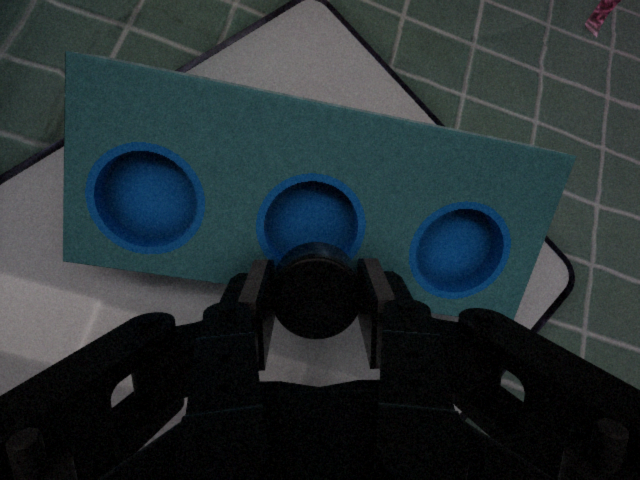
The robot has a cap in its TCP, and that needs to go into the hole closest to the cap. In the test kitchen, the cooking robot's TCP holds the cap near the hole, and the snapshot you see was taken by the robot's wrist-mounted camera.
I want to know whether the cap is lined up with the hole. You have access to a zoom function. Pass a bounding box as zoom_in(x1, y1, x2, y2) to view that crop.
zoom_in(150, 160, 420, 430)
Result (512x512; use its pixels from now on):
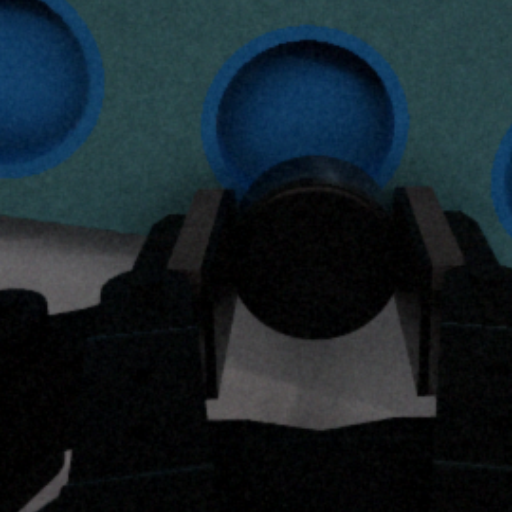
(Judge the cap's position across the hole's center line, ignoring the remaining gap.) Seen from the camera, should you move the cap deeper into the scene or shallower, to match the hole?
Shallower
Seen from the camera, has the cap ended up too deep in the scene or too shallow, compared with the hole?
Too deep
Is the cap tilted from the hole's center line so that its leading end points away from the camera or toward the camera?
away
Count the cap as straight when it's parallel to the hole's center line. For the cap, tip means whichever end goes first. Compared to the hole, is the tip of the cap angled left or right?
Right.
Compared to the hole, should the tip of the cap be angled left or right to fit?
Left.
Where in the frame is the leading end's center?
(314, 231)
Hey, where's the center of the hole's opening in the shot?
(306, 128)
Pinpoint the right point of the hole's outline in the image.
(393, 111)
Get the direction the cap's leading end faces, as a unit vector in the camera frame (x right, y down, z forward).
[-0.03, -0.25, 0.97]
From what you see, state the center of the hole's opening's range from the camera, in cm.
15.7 cm
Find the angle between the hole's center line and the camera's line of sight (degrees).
19
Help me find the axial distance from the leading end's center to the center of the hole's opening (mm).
4.0
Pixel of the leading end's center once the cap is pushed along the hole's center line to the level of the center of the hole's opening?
(312, 223)
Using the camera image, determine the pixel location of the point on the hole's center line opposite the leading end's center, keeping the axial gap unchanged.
(307, 135)
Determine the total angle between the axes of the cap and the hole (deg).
6
